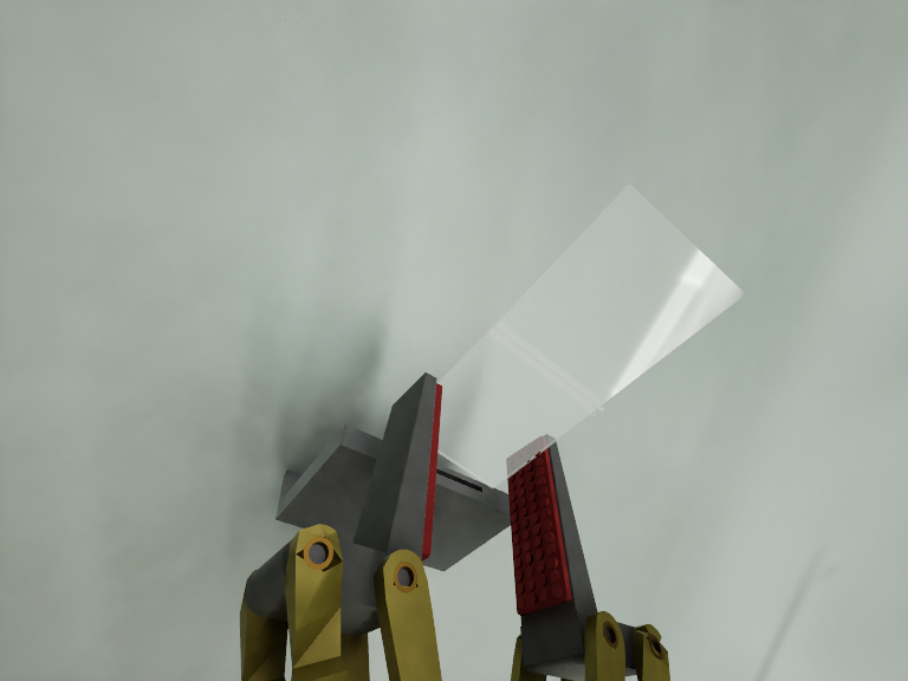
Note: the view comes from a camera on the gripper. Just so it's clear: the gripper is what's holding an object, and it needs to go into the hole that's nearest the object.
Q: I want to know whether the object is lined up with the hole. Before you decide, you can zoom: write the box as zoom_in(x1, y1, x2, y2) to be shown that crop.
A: zoom_in(300, 60, 820, 580)
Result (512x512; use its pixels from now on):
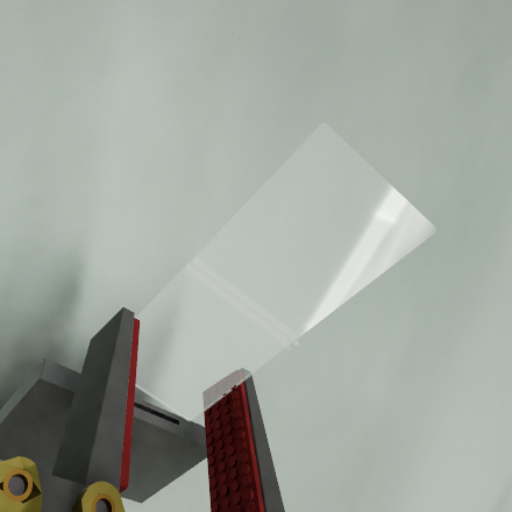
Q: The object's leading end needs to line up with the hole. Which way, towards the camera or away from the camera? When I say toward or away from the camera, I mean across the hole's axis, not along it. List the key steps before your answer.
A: Leading end at (144, 391), hole at (132, 403)
Gap along the axis ≈ 7.4 mm
Pushed straight in, it lands at (133, 400)
Its miss has a component of 2.5 px away from the camera
Scale that way ≈ 1.64 px/mm
Offset = 2.5 / 1.64 = 1.5 mm
Answer: Towards
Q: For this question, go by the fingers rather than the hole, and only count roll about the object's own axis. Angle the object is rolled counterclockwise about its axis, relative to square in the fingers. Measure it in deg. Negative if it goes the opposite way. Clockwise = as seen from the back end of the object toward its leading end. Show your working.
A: Across its leading end, its midline runs from (95, 358) to (190, 421)
Square in the fingers, that would run from (93, 368) to (189, 411)
So it's rolled about 12° clockwise
Answer: -12
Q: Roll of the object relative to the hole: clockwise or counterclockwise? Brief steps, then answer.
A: Across its leading end, its midline runs from (95, 358) to (190, 421)
Matched to the hole, that would run from (93, 368) to (189, 411)
So it's rolled about 12° clockwise
Answer: Clockwise
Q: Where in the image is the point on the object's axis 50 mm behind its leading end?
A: (231, 313)
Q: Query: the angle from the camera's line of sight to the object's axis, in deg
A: 52 degrees
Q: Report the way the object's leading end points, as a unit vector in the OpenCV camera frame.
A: [-0.61, 0.66, 0.44]
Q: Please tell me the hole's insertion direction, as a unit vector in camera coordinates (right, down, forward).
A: [-0.60, 0.66, 0.45]
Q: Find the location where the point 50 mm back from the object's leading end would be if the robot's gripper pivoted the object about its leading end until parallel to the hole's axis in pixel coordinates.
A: (230, 313)
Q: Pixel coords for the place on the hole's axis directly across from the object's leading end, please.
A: (143, 393)
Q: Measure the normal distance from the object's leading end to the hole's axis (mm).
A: 1.6 mm
